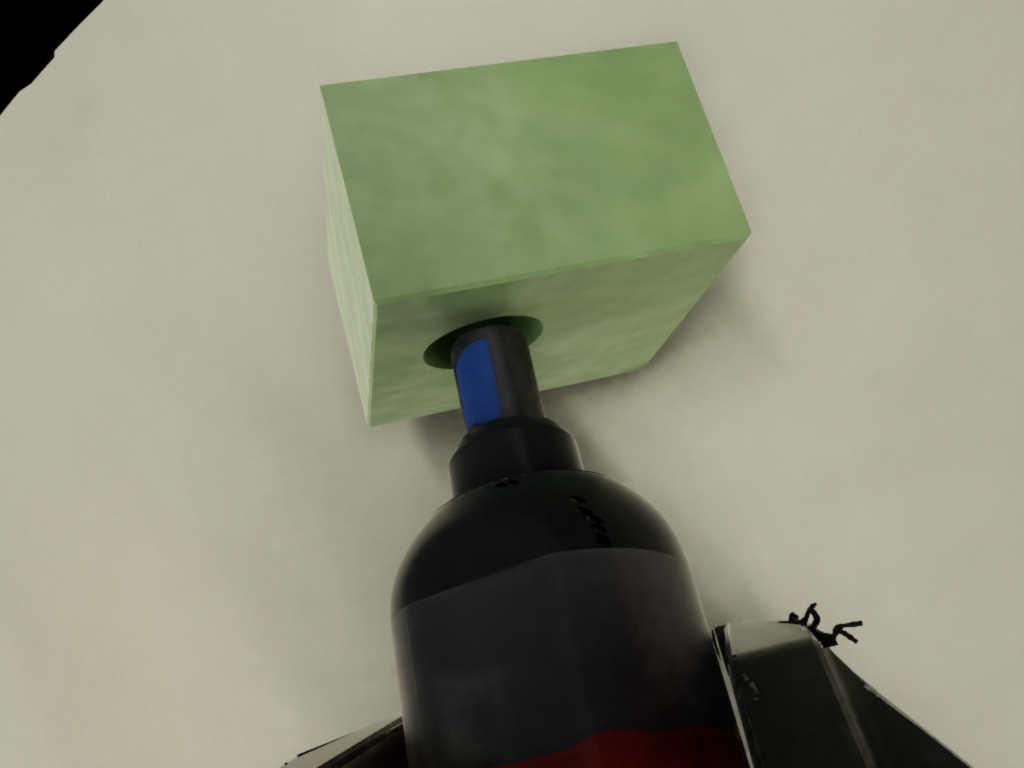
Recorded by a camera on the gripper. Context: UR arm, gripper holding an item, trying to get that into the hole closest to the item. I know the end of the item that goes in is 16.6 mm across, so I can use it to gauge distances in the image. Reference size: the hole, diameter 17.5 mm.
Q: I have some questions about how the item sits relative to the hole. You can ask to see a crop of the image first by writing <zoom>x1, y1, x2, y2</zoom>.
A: <zoom>140, 198, 710, 768</zoom>
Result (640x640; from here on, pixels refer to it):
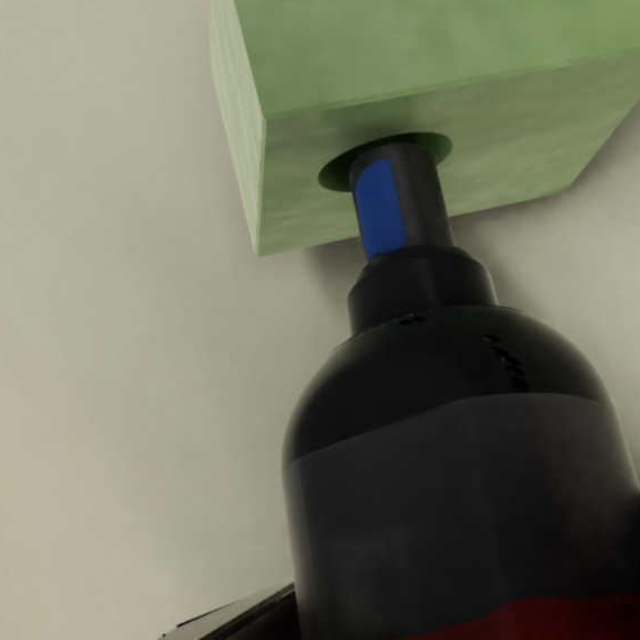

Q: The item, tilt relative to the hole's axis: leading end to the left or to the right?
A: right

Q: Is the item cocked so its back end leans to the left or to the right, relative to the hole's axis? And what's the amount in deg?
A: left, 3 degrees

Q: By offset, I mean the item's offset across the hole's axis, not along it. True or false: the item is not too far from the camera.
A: True

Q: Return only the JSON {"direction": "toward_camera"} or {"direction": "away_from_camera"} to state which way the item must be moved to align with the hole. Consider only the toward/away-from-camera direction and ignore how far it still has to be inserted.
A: {"direction": "away_from_camera"}

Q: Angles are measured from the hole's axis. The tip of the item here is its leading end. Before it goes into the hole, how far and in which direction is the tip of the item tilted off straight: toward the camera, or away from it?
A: 12° away from the camera

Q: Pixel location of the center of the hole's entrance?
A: (385, 163)

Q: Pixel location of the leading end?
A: (391, 166)

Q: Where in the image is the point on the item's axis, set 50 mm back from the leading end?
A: (484, 600)

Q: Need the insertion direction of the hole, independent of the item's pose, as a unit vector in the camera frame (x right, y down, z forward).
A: [-0.27, -0.92, 0.30]

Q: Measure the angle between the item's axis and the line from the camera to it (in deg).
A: 58 degrees

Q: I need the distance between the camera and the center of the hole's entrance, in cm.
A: 13.3 cm

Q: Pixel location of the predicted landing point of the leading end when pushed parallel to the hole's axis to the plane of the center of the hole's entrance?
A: (385, 144)

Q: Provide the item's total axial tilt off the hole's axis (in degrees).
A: 13 degrees
